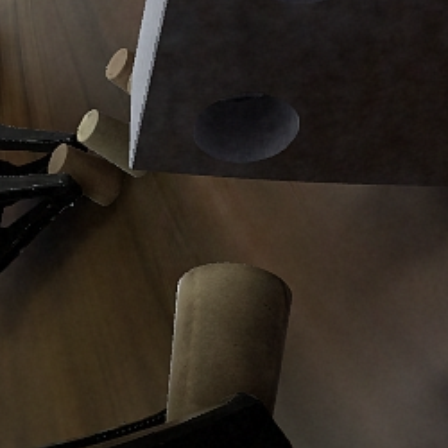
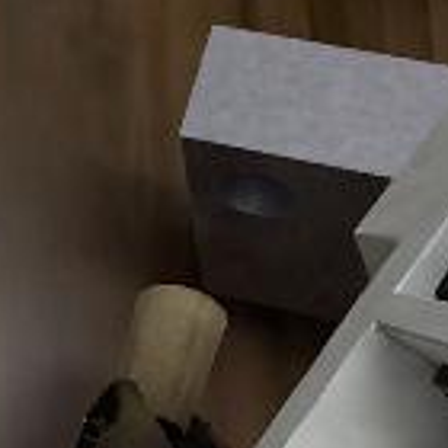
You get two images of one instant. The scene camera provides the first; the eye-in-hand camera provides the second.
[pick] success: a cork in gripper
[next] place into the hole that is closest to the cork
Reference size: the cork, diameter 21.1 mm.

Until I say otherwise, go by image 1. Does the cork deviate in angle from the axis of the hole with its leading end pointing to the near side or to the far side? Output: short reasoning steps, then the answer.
If it were straight, the cork would be seen about 63° from end-on
It's seen about 58° from end-on
Its tail end leans 63 - 58 = 5° to the near side, so its leading end points to the far side
So: far side
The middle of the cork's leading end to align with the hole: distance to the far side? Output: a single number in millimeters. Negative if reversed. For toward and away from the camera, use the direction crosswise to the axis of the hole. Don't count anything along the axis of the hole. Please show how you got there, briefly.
Image 1: leading end at (234, 293), hole at (246, 129)
Image 2: leading end at (181, 310), hole at (254, 194)
Let g be the gap along the axis, d the offset away from image 1's camera, and s the offset to the right in image 1
s ≈ -5.8 mm
In image 1 it looks 30.3 mm out along the axis: 0.76 g + 0.64 d + 0.02 s = 30.3
In image 2 it looks -8.9 mm across the axis (right is positive): -0.91 d + 0.41 s = -8.9
Solving: g = 34.0 mm, d = 7.2 mm
So: -7.2
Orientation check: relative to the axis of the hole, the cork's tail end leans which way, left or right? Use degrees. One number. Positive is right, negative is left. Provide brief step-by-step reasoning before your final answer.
Leading end at (234, 293)
20 mm back along its center line: (223, 388)
If it were straight, that would be at (245, 392)
The difference has a component of 21.1 px left
At about 5.96 px/mm, that's 21.1 / 5.96 = 3.5 mm
Its tail end leans asin(3.5 / 20) = 10° that way, so its leading end points right
So: -10
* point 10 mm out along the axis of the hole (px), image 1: (251, 167)
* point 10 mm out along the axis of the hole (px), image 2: (244, 231)
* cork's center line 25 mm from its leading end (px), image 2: (154, 406)
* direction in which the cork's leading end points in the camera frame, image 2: [0.25, -0.84, 0.48]
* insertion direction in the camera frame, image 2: [0.27, -0.92, 0.30]
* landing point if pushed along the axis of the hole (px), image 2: (219, 181)
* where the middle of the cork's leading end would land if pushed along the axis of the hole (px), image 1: (221, 154)
